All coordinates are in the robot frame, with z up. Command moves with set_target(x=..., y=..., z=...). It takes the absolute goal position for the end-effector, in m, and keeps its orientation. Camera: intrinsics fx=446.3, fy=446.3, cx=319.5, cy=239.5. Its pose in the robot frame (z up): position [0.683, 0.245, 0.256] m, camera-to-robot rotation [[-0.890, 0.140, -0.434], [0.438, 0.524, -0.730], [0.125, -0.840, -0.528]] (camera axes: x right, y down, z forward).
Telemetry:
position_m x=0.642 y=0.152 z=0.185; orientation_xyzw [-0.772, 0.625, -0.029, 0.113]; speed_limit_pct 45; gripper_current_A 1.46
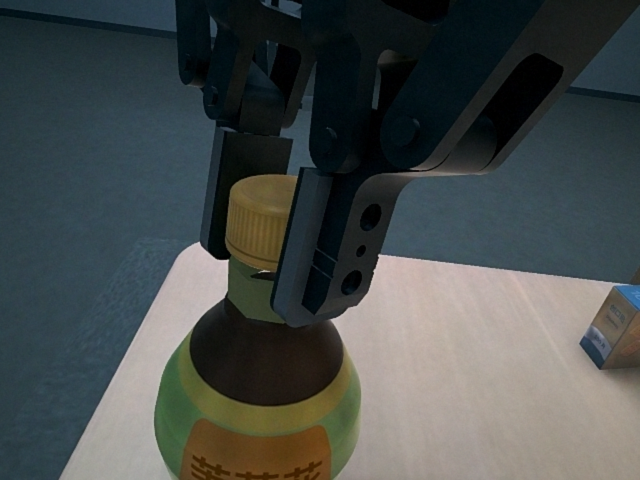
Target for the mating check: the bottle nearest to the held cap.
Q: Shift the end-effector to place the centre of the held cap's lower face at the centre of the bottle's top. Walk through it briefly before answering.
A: Now at x=0.642 y=0.152 z=0.185
Move by x=0.001 y=-0.002 z=-0.005
x: 0.642 + 0.001 = 0.643
y: 0.152 - 0.002 = 0.150
z: 0.185 - 0.005 = 0.180
Answer: set_target(x=0.643, y=0.150, z=0.180)
